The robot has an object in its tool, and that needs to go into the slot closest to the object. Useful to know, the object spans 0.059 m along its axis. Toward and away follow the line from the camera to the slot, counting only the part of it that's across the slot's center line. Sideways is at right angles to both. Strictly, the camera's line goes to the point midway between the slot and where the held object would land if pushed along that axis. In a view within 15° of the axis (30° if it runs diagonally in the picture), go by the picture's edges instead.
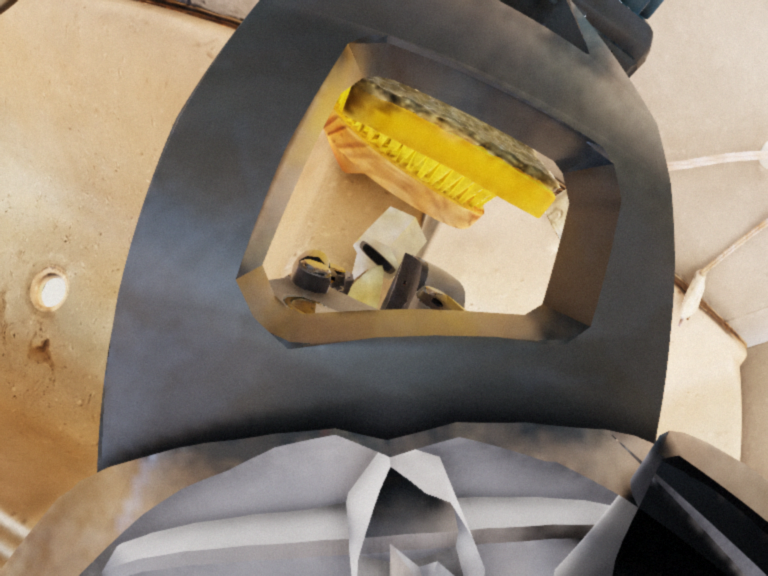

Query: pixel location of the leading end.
(381, 265)
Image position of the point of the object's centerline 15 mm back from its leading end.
(366, 290)
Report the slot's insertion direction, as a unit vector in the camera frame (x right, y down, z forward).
[0.56, -0.67, 0.49]
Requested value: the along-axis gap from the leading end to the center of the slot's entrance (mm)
0 mm
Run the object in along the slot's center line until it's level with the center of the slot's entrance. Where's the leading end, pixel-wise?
(381, 264)
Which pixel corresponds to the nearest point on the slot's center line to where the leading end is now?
(376, 258)
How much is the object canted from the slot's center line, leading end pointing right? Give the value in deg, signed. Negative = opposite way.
-11
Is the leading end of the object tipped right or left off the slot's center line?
left
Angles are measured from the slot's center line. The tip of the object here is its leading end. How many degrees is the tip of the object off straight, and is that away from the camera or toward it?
10°, toward the camera
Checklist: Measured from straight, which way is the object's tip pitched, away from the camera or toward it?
The tip is pitched 10° toward the camera.
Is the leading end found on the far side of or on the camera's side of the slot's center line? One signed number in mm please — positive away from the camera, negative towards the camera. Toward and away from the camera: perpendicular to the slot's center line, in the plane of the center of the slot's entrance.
2
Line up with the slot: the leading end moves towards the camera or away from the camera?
towards
